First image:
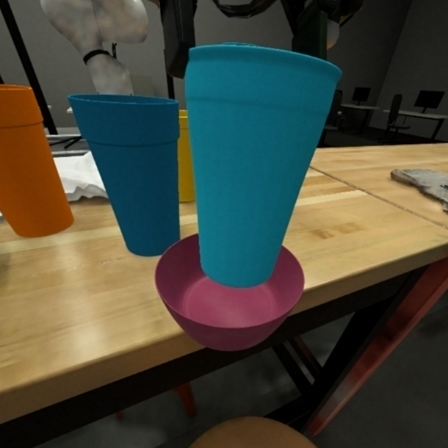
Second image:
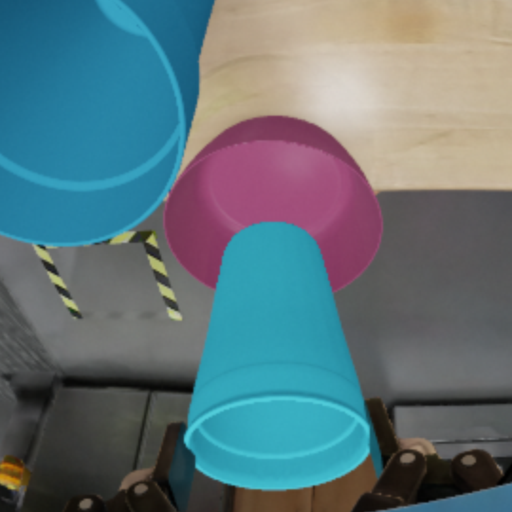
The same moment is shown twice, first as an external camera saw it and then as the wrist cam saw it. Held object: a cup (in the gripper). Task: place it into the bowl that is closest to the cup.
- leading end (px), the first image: (236, 267)
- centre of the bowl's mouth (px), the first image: (231, 266)
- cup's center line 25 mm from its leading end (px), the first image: (240, 238)
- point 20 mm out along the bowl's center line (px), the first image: (232, 246)
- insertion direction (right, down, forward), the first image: [-0.06, 0.79, 0.61]
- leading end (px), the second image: (272, 258)
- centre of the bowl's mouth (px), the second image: (272, 233)
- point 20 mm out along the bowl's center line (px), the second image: (270, 259)
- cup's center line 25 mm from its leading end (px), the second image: (273, 290)
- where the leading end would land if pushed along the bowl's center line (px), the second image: (273, 248)
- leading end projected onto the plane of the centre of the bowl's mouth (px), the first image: (236, 275)
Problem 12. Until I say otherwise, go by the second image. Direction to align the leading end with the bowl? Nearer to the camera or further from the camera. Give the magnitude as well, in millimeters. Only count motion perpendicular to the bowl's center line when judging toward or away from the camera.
11.3 mm nearer
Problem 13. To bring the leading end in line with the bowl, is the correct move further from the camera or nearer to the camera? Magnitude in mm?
11.3 mm nearer
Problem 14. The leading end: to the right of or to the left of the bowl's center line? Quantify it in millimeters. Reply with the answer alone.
1.2 mm right
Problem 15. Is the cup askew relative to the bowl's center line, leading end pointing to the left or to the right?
left
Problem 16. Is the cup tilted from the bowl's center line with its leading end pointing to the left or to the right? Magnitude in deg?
4 deg left
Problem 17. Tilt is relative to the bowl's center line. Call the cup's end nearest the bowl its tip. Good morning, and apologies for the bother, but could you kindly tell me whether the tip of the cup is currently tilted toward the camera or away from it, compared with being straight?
Away
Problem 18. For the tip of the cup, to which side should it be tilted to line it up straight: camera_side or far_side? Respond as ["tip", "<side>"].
["tip", "camera_side"]
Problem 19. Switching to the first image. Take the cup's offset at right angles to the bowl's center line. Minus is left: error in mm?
4.7 mm
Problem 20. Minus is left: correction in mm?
-4.7 mm
